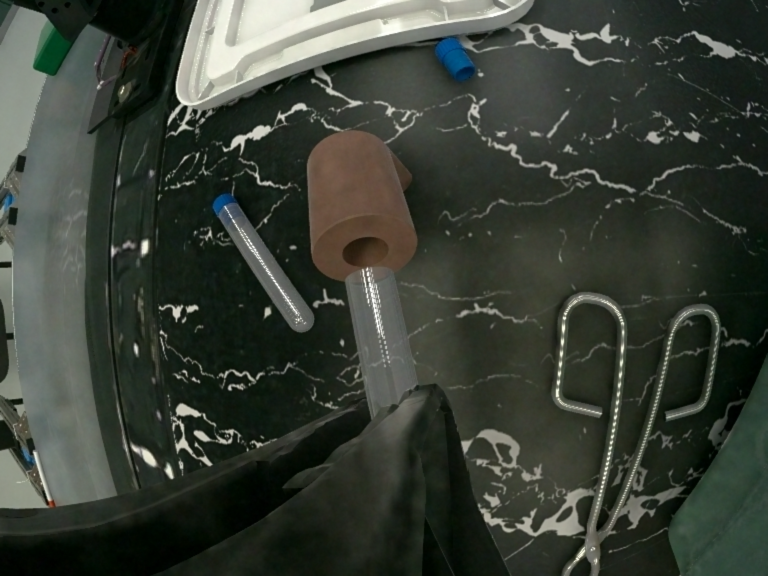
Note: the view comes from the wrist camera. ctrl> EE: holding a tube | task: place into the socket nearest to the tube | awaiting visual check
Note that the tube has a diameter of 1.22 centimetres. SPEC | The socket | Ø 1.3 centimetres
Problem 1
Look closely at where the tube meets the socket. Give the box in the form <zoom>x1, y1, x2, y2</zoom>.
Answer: <zoom>170, 140, 500, 470</zoom>
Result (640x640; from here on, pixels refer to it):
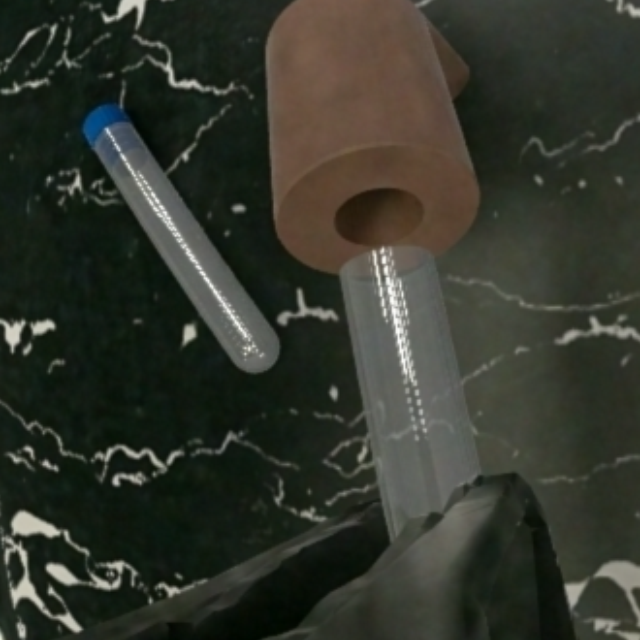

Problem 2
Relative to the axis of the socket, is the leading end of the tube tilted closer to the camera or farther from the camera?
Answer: closer

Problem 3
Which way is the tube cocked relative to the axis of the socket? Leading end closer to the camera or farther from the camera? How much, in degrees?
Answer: 13° closer

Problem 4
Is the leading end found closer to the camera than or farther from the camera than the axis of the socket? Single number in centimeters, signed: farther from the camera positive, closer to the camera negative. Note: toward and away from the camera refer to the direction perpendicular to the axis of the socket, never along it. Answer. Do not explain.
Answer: -0.45

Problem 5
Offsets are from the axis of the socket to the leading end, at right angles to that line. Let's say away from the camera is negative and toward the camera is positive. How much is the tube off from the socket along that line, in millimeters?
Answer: +4.5 mm

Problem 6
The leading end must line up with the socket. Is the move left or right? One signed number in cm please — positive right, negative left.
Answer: 0.02

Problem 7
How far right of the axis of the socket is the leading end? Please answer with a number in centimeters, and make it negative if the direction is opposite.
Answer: -0.02
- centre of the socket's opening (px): x=379, y=218
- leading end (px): x=386, y=266
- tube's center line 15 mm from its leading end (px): x=409, y=379
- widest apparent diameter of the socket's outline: 91 px
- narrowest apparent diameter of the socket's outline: 56 px
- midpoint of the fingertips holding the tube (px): x=417, y=468
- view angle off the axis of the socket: 52°
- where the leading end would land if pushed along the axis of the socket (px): x=374, y=198
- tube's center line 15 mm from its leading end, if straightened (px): x=406, y=370
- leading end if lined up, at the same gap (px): x=391, y=284
